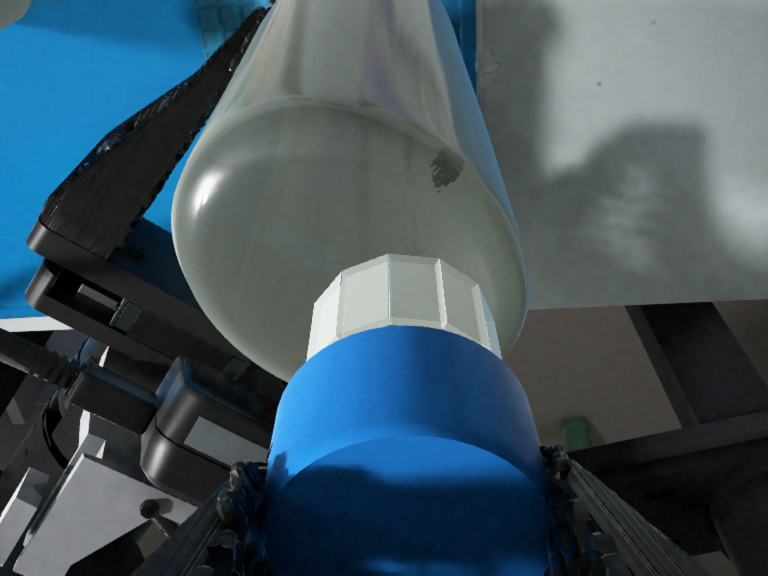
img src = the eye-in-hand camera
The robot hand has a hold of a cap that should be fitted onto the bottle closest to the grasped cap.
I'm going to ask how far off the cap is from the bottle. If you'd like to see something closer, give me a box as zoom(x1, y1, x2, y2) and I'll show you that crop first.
zoom(200, 126, 650, 576)
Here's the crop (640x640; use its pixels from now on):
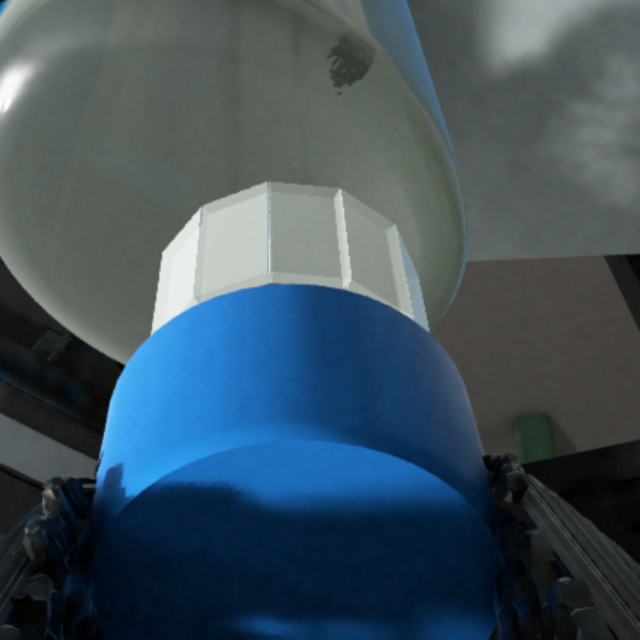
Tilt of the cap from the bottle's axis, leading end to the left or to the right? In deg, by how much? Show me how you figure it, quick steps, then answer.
Leading end at (289, 438)
20 mm back along its center line: (296, 588)
If it were straight, that would be at (294, 601)
The difference has a component of 2.0 px to the right
At about 11.31 px/mm, that's 2.0 / 11.31 = 0.2 mm
Its rear end leans asin(0.2 / 20) = 1° that way, so its leading end points to the left
=> Left, 1°
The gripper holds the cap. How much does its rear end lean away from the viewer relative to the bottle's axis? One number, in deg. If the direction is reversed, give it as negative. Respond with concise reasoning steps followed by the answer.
If it were straight, the cap would be seen about 45° from end-on
It's seen about 40° from end-on
Its rear end leans 45 - 40 = 5° toward the viewer, so its leading end points away from the viewer
=> -5
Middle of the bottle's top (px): (290, 390)
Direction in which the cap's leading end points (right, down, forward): [-0.01, -0.49, 0.87]
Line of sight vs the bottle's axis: 43°
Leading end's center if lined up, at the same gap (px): (291, 437)
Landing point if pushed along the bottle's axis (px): (288, 390)
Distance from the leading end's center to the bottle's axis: 0.2 mm
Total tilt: 5°
